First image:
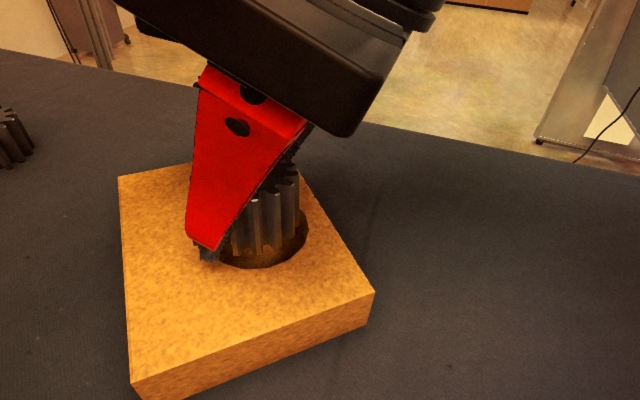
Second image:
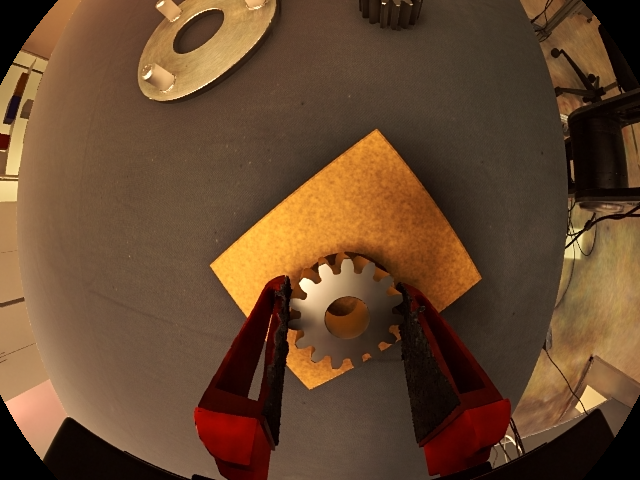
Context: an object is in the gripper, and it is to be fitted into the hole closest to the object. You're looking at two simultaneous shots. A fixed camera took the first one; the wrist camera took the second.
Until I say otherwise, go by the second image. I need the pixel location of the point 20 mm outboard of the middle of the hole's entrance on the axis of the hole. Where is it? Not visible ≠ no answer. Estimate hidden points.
[344, 317]
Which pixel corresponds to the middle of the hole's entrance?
[347, 300]
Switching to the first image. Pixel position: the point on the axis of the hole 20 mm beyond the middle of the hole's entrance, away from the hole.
[254, 193]
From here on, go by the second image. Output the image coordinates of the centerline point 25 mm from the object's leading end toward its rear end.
[347, 318]
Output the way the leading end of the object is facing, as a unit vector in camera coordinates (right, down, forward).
[-0.01, -0.02, 1.00]
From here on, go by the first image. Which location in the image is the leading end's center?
[250, 224]
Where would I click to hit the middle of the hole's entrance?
[257, 227]
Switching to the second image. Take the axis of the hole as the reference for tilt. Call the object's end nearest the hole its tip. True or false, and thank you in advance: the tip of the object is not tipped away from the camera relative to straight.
False
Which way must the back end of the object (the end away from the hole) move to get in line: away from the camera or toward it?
Away from the camera
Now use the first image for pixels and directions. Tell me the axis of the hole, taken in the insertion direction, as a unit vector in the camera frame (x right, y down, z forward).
[-0.06, 0.74, 0.67]
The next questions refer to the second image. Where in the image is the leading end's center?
[340, 299]
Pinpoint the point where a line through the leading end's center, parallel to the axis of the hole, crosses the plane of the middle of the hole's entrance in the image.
[341, 296]
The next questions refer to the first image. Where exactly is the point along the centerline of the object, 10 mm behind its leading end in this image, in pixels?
[248, 204]
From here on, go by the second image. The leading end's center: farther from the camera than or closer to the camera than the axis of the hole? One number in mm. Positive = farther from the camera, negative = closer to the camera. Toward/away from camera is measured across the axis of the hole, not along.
-1.4
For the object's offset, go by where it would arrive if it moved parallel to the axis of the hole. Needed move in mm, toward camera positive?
-1.4 mm
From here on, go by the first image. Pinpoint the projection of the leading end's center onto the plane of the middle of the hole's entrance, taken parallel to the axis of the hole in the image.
[251, 230]
